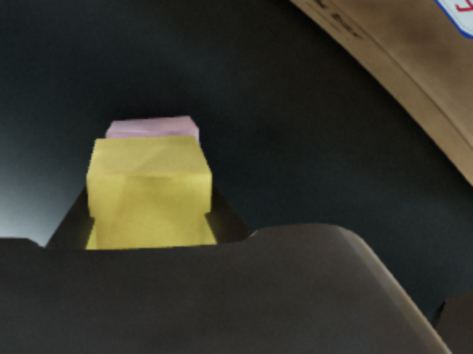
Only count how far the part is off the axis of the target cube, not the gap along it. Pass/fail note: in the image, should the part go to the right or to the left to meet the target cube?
To the right

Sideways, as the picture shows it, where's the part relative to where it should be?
Too far left

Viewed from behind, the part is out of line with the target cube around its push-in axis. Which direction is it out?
Clockwise

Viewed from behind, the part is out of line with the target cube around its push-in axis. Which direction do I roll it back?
Counterclockwise

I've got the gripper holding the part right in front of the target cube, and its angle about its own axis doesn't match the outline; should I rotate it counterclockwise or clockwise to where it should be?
Rotate it 2° counterclockwise.

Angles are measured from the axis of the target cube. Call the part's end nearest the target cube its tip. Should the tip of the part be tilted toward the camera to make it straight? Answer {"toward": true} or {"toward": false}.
{"toward": false}
